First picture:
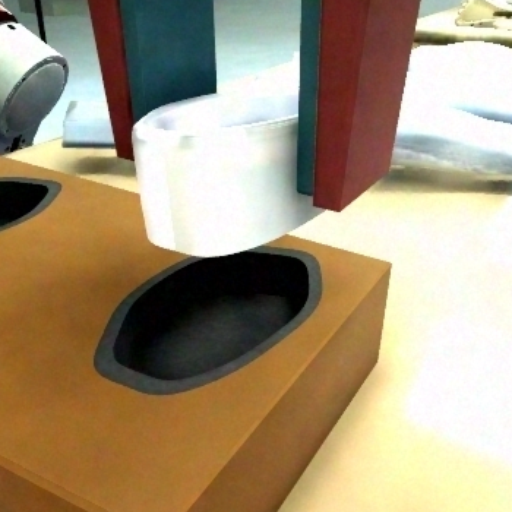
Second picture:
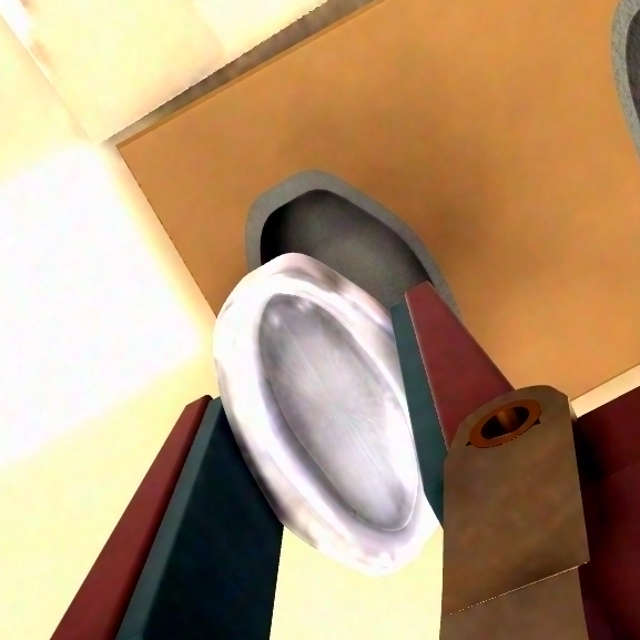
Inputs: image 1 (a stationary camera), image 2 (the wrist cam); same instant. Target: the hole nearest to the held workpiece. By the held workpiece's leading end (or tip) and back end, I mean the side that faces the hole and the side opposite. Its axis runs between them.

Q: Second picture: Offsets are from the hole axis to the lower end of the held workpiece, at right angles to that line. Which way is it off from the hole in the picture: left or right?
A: Left
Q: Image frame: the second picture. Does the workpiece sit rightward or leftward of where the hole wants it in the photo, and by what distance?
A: Leftward, 3.6 mm
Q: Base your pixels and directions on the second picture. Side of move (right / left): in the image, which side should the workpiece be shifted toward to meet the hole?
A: Right
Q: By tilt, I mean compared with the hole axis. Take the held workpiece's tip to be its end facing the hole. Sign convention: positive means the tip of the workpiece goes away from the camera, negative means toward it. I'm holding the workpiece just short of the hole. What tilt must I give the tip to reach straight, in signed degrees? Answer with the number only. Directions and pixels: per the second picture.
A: -2
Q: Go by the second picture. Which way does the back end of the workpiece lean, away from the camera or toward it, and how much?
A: Toward the camera, 2 degrees.
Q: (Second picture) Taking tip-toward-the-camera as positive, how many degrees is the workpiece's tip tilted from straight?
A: -2 degrees
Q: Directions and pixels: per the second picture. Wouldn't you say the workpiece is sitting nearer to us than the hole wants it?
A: No
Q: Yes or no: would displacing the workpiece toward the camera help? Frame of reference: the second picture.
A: Yes
